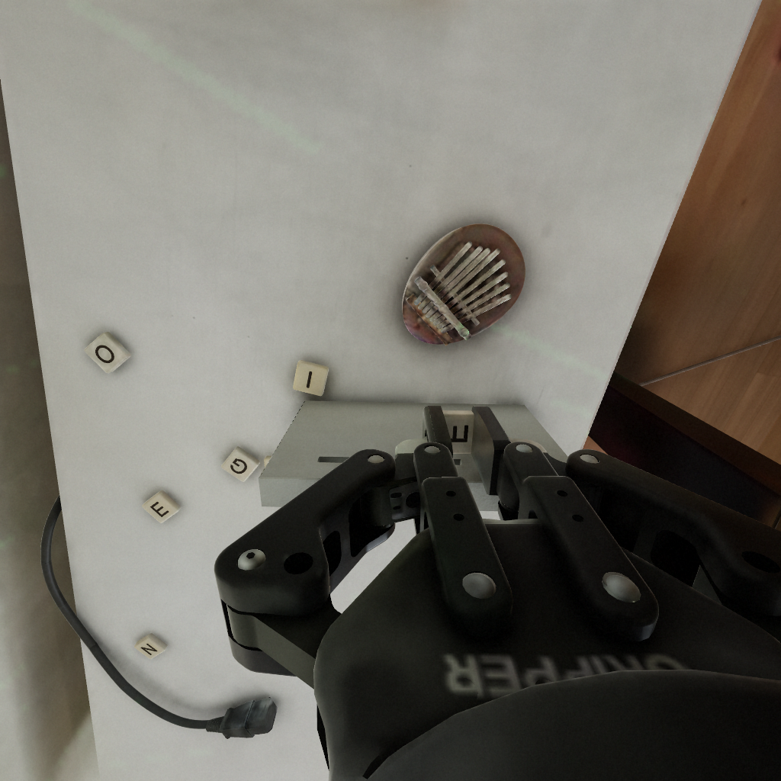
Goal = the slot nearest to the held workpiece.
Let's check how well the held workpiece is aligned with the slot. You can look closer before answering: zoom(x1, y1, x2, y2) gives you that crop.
zoom(380, 390, 510, 520)
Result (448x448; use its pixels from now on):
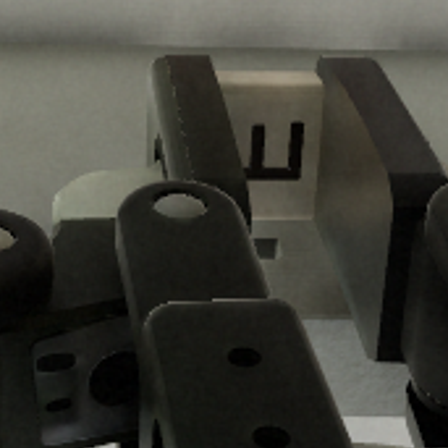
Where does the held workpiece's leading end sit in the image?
[251, 213]
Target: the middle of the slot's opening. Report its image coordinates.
[207, 247]
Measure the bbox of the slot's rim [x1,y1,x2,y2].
[134, 235, 283, 259]
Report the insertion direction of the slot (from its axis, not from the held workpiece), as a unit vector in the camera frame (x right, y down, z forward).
[-0.02, 0.94, 0.34]
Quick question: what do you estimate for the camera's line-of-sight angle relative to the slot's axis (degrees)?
60 degrees
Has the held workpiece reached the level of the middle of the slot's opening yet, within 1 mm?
no
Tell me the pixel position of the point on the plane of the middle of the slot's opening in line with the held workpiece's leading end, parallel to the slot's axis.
[246, 266]
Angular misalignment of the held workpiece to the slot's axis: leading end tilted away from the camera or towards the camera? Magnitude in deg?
towards, 1 degree
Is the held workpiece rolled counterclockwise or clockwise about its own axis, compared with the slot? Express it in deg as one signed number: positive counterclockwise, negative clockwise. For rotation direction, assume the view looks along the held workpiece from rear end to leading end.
0
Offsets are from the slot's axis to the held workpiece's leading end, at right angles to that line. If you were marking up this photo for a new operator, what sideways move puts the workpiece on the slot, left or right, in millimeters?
Left, 5.3 mm
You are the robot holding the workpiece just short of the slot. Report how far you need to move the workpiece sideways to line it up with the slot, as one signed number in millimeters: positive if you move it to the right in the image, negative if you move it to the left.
-5.3 mm
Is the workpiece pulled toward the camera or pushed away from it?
pulled
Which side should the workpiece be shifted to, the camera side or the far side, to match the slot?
The far side, 3.9 mm.
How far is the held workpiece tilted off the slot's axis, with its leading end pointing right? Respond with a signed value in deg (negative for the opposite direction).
1
